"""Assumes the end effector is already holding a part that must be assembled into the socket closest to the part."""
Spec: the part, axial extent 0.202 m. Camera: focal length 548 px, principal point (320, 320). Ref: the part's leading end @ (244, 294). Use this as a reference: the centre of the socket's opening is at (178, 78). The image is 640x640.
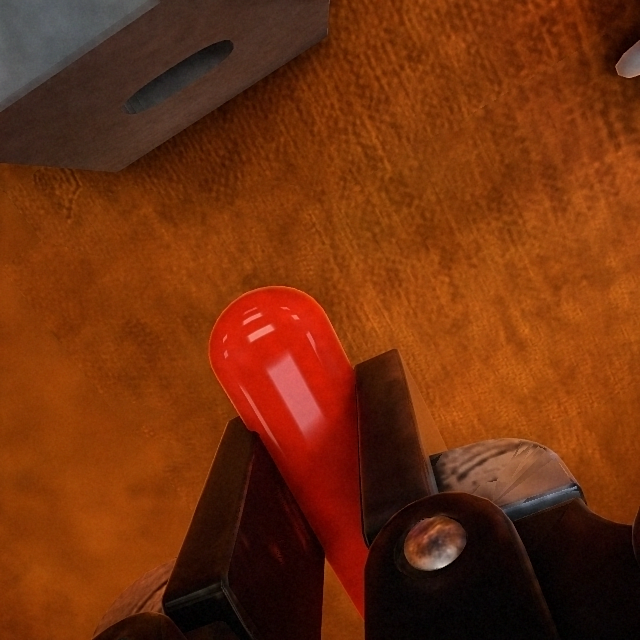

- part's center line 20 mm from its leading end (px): (308, 413)
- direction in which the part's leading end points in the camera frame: [-0.45, -0.87, -0.21]
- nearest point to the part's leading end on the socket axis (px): (289, 260)
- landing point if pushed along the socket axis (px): (114, 90)
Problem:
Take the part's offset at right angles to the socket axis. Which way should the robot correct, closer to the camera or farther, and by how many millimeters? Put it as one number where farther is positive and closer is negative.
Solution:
+10 mm
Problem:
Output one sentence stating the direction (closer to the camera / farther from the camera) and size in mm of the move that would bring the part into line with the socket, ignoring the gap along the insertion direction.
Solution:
Move it 10 mm farther from the camera.
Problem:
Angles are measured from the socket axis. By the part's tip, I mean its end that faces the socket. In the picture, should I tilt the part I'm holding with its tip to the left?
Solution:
Yes
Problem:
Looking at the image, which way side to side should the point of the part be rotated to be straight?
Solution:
Left
